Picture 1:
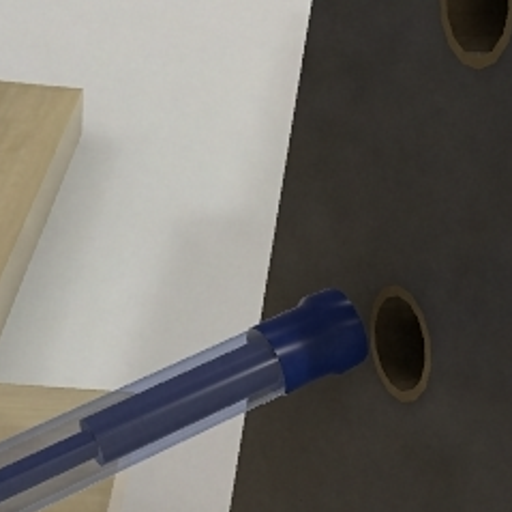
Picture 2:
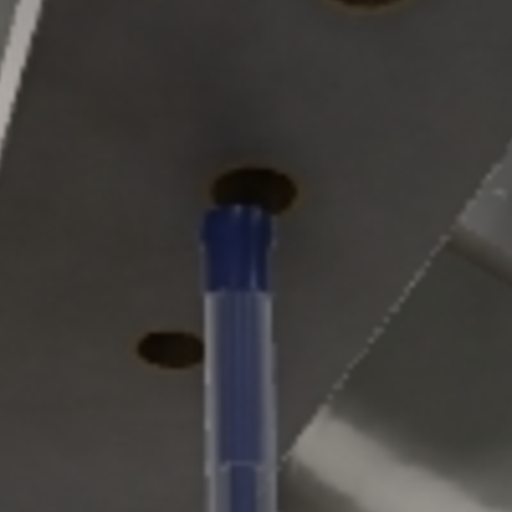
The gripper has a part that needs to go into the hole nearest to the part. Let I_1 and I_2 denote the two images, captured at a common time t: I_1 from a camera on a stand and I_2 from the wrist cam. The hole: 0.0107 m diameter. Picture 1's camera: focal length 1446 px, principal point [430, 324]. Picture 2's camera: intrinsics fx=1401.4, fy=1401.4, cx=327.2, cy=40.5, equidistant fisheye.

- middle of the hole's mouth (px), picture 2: [253, 193]
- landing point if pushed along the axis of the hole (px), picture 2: [237, 181]
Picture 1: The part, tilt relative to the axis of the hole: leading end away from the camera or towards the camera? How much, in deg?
towards, 4 deg
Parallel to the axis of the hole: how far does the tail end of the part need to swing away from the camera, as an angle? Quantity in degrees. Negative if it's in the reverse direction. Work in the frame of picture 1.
-4
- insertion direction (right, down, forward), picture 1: [0.84, -0.13, 0.52]
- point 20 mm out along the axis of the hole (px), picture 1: [232, 370]
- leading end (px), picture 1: [345, 325]
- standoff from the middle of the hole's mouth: 5.7 mm
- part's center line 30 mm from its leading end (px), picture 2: [241, 466]
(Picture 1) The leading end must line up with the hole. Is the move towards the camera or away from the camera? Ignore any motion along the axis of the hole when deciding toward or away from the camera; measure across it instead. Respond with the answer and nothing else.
towards
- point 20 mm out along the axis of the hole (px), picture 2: [253, 331]
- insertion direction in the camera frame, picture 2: [-0.03, -0.72, 0.69]
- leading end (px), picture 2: [236, 218]
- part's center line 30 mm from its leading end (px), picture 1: [91, 442]
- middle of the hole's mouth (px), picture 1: [399, 343]
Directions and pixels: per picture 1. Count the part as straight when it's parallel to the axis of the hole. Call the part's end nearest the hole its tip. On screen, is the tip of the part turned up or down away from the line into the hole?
up
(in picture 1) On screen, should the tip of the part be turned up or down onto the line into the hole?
down
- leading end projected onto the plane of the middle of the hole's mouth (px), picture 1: [390, 318]
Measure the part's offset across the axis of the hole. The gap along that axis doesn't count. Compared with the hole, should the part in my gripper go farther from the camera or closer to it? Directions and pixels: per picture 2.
It should go farther from the camera.
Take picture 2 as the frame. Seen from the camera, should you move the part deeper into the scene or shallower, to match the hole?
Deeper
